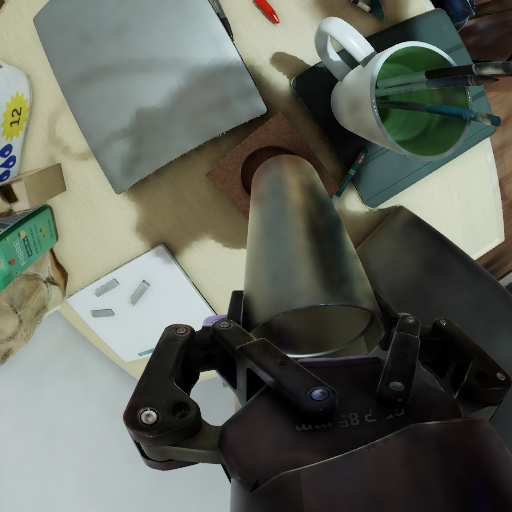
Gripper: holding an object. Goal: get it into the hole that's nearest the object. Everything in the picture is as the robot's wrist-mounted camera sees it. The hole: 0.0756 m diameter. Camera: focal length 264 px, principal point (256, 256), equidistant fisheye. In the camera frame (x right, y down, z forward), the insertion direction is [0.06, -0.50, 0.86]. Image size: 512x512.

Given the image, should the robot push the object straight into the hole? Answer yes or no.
No. Swing the object's rear end 3° left and 11° toward the top of the picture, pivoting on its leading end. Move the object 14.0 mm left and 3.5 mm toward the top of the picture. Then push it straight in.
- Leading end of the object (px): (285, 185)
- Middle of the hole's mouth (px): (272, 179)
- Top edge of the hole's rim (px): (273, 145)
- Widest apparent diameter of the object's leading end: 66 px
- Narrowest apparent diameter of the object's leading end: 59 px
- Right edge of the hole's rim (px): (306, 180)
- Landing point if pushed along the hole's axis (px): (284, 182)
